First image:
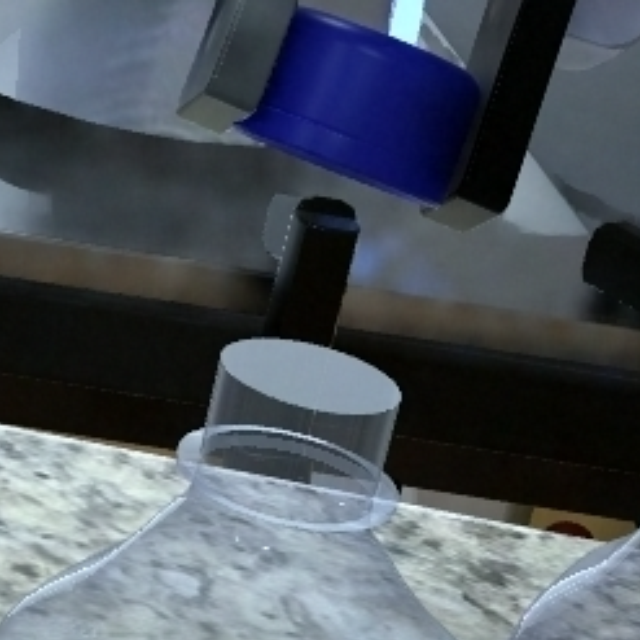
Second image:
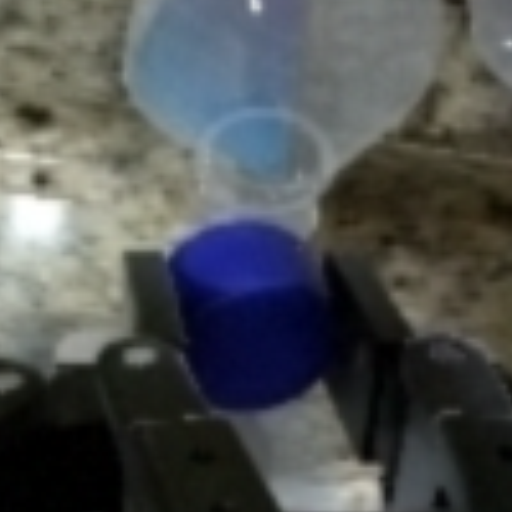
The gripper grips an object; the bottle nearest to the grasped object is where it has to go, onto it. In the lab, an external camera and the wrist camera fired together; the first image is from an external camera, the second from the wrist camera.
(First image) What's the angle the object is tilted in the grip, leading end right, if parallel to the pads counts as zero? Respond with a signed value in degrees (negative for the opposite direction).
0
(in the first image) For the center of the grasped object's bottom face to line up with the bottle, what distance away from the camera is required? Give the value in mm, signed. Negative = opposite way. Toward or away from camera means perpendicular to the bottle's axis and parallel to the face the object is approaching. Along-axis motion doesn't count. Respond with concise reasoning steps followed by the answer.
The first image: leading end at [332, 167], bottle at [310, 375]
The second image: leading end at [238, 290], bottle at [256, 215]
Let g be the gap along the axis, d the offset away from the first image's camera, and s the offset to the right in the first image
s ≈ -4.0 mm
In the first image it looks 27.6 mm out along the axis: 0.94 g + 0.34 d = 27.6
In the second image it looks 14.0 mm out along the axis: 0.75 g - 0.64 d + 0.15 s = 14.0
Solving: g = 26.4 mm, d = 8.1 mm
=> -8.1
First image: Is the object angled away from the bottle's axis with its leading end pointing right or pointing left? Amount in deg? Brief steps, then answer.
Leading end at [332, 167]
10 mm back along its center line: [359, 98]
If it were straight, that would be at [350, 97]
The difference has a component of 9.4 px right
At about 7.5 px/mm, that's 9.4 / 7.5 = 1.3 mm
Its rear end leans asin(1.3 / 10) = 7° that way, so its leading end points left
=> 7° left
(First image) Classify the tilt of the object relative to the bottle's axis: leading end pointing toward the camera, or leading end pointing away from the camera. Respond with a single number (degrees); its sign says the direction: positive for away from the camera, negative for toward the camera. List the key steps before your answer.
If it were straight, the object would be seen about 73° from end-on
It's seen about 92° from end-on
Its rear end leans 92 - 73 = 19° away from the camera, so its leading end points toward the camera
=> -19
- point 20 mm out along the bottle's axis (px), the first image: [345, 237]
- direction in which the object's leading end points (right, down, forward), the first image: [-0.36, 0.93, 0.01]
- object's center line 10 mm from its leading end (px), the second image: [245, 325]
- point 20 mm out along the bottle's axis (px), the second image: [248, 292]
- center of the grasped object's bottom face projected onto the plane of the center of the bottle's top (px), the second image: [250, 184]
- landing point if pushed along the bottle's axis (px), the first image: [287, 348]
